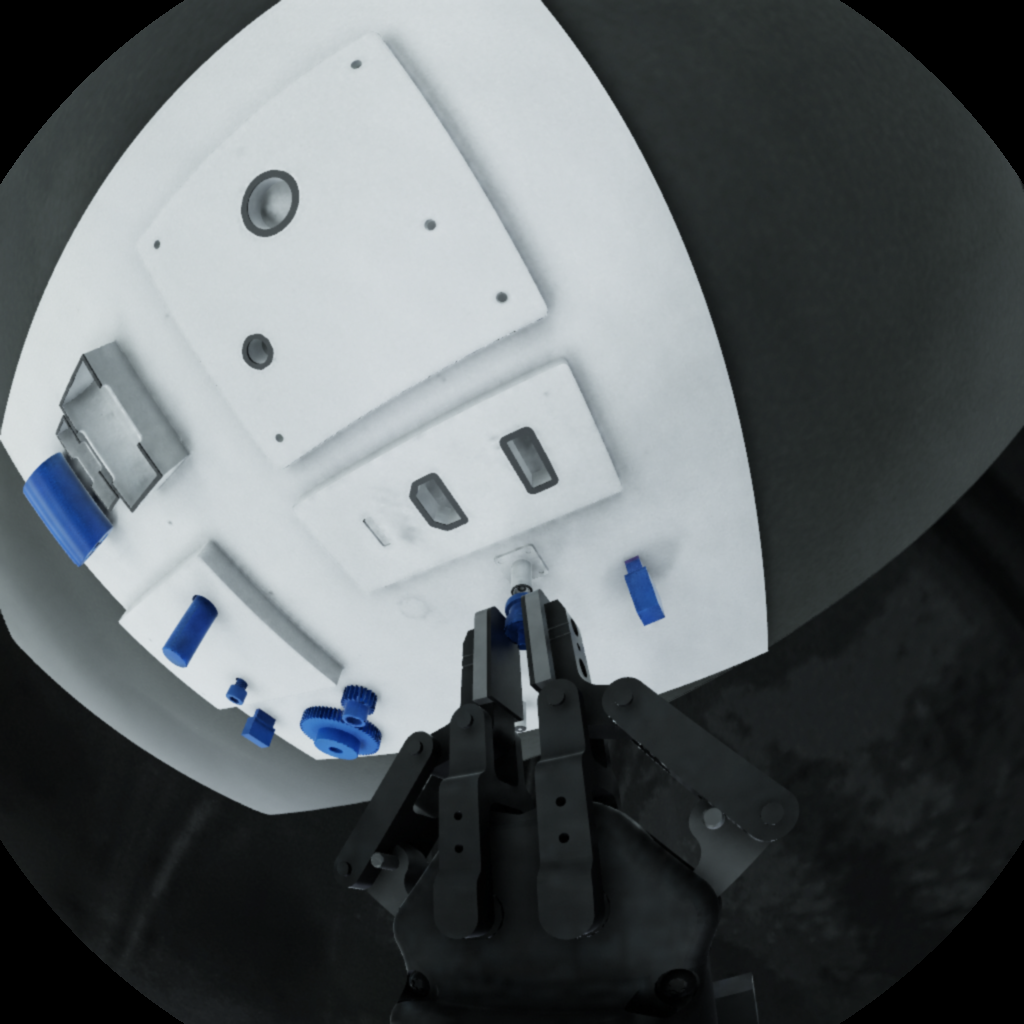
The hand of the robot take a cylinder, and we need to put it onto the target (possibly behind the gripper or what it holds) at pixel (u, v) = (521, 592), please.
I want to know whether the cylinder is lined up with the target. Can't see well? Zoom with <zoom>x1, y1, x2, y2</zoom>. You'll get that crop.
<zoom>480, 550, 600, 670</zoom>
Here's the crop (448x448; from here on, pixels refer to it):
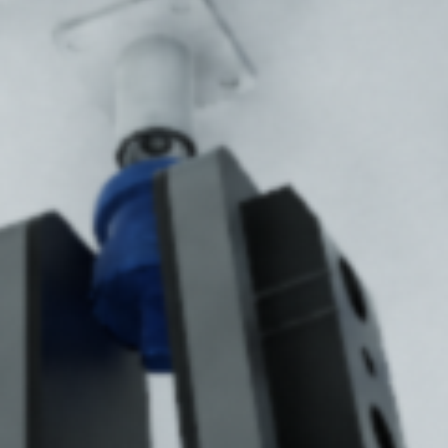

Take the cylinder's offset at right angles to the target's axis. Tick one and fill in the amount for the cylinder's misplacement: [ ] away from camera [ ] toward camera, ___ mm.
Away from camera, 3 mm

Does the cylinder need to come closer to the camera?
Yes.

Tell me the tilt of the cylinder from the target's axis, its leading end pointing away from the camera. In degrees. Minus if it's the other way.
5.9

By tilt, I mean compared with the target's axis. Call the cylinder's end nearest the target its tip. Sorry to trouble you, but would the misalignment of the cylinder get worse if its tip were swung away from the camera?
Yes
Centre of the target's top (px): (156, 159)
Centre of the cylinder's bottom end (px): (163, 208)
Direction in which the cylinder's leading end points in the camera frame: [0.03, -0.47, 0.88]
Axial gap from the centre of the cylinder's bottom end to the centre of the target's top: 4 mm
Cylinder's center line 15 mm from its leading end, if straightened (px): (165, 320)
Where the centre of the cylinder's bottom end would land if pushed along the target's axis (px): (162, 179)
